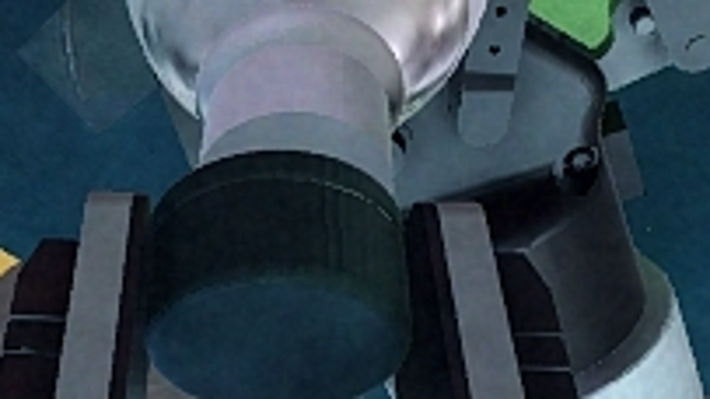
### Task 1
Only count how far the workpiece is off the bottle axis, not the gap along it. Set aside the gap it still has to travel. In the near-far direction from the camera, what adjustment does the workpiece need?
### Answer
Move it farther from the camera.
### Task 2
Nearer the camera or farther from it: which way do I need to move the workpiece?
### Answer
Farther from it.
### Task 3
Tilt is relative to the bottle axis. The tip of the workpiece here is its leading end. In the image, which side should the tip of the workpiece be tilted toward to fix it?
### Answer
Right
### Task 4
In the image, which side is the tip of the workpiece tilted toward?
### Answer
Left
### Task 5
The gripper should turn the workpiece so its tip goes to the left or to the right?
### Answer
So the tip goes to the right.
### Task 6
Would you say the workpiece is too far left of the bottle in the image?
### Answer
Yes
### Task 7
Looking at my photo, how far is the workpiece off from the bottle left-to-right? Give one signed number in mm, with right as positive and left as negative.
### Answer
-2.3 mm
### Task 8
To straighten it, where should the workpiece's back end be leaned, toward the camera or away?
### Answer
It should be leaned toward the camera.
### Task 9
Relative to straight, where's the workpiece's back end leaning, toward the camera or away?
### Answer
It's leaning away from the camera.
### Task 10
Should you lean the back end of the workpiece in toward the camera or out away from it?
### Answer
toward
